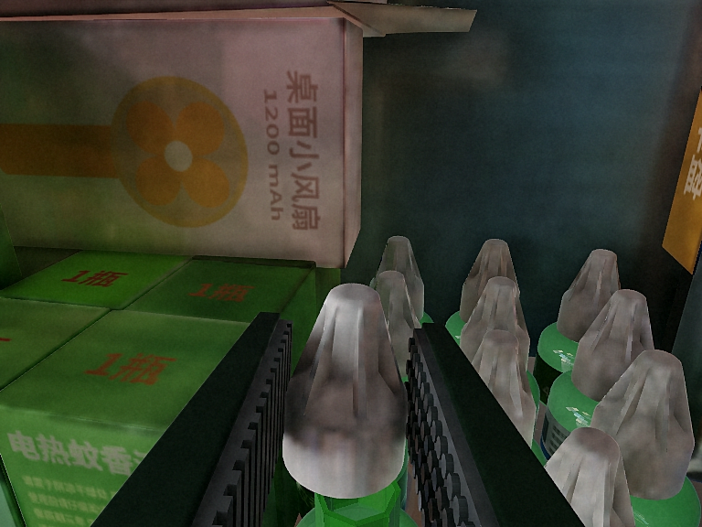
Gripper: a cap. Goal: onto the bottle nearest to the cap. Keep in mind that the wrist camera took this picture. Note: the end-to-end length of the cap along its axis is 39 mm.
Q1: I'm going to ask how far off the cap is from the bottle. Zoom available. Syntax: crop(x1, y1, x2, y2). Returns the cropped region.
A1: crop(150, 187, 490, 527)
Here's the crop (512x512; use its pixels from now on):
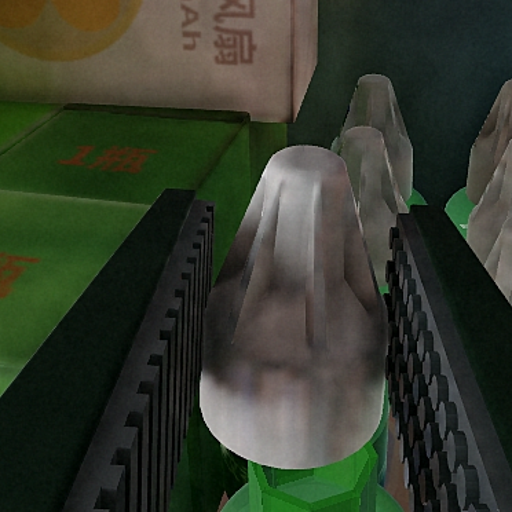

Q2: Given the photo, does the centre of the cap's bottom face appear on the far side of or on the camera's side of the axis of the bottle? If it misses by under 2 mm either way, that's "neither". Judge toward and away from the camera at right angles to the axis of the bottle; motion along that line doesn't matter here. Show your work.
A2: Bottom at (291, 396), bottle at (312, 454)
Gap along the axis ≈ 18.2 mm
Pushed straight on, it lands at (292, 485)
Its miss has a component of 31.3 px towards the camera
Scale that way ≈ 5.12 px/mm
Offset = 31.3 / 5.12 = 6.1 mm
So: Camera's side

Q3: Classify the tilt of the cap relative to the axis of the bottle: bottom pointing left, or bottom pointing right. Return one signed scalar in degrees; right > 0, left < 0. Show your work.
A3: Bottom at (291, 396)
30 mm back along its center line: (303, 219)
If it were straight, that would be at (288, 221)
The difference has a component of 15.0 px right
At about 7.51 px/mm, that's 15.0 / 7.51 = 2.0 mm
Its upper end leans asin(2.0 / 30) = 4° that way, so its bottom points left
So: -4
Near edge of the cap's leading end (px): (290, 471)
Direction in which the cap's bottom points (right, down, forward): [-0.06, 0.93, 0.37]
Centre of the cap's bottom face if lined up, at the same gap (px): (312, 367)
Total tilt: 4°
